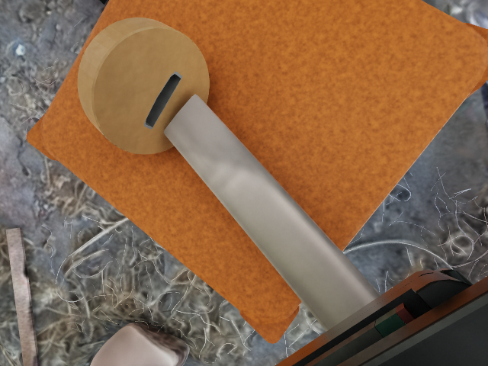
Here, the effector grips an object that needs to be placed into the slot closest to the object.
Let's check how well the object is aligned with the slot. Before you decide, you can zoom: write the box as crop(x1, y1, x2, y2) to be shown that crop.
crop(70, 80, 330, 340)
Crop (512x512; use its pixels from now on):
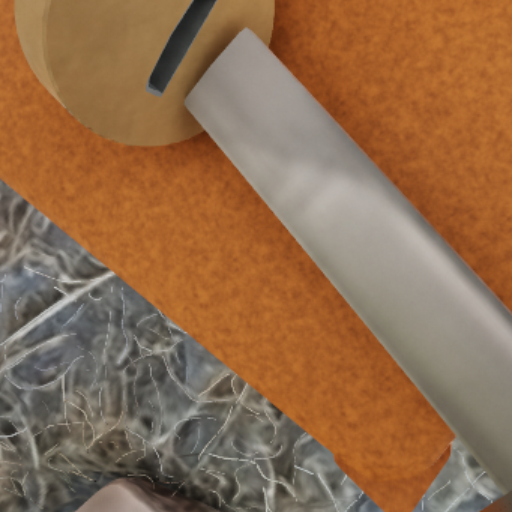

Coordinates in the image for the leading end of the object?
(216, 67)

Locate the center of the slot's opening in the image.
(180, 40)

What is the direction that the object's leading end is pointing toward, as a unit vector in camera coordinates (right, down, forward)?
[-0.64, -0.74, 0.21]

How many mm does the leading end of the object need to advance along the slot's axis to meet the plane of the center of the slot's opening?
3.9 mm

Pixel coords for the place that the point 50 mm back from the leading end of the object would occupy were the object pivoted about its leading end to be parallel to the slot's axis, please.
(345, 162)

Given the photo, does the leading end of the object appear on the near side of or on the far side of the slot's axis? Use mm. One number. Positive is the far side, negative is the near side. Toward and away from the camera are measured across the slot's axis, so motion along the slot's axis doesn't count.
11.3

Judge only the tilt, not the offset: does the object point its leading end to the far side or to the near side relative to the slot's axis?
near side

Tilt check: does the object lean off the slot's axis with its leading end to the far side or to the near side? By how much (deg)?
near side, 10 degrees

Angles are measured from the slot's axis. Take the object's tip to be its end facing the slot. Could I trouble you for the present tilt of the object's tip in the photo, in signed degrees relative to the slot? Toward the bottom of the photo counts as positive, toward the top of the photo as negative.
-12°

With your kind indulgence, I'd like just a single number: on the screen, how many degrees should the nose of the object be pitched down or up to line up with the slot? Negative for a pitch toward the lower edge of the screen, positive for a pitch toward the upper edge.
-12°
